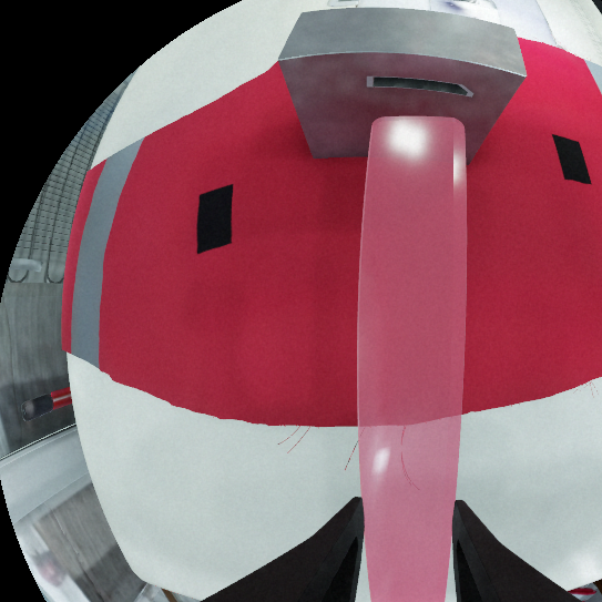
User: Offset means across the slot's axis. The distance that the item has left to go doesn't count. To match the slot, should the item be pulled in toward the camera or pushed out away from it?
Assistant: Pulled in

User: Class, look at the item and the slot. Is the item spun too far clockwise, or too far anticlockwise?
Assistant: anticlockwise
